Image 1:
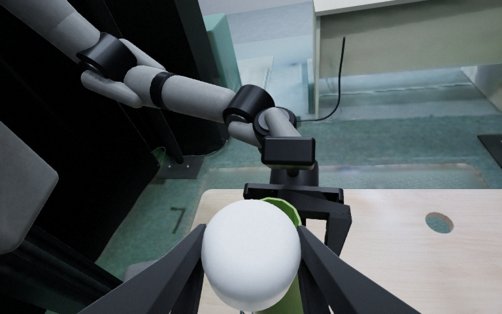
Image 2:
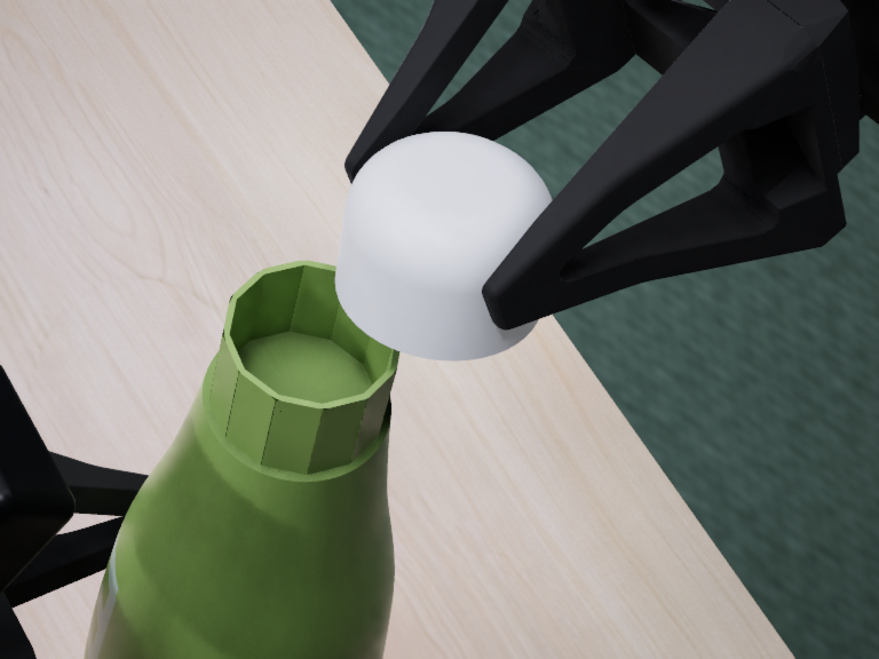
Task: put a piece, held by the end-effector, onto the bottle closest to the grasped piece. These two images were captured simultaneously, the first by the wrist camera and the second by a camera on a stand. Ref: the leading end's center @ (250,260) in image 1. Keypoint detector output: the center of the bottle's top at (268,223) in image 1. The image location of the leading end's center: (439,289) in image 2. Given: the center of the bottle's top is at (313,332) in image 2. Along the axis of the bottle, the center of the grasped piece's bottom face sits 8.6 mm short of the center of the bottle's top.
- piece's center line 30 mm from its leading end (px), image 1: (252,236)
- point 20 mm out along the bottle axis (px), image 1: (264,204)
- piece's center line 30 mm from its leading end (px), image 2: (457,177)
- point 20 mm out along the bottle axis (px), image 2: (328,275)
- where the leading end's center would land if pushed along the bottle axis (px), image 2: (432,313)
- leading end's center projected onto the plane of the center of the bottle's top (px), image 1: (253,267)
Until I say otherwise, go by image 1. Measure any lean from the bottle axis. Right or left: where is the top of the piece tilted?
right
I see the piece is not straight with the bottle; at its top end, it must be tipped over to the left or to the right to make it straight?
It must be tipped to the left.
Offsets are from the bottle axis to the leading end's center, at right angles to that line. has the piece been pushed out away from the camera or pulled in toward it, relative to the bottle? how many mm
pulled in toward the camera, 21 mm
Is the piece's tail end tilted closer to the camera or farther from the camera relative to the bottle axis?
closer
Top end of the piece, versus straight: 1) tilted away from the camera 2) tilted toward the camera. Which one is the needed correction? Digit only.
1
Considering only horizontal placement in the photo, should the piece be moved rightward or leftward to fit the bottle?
It should be moved rightward.
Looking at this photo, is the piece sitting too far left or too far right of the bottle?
It's sitting too far left.
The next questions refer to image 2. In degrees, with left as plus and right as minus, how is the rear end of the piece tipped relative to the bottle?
+5°
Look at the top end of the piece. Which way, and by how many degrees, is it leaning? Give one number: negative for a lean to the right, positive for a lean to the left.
+5°
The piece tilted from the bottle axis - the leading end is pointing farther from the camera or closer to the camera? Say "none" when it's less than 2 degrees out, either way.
closer
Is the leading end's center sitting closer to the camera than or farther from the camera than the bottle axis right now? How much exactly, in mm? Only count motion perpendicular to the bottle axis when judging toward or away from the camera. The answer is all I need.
farther, 13 mm
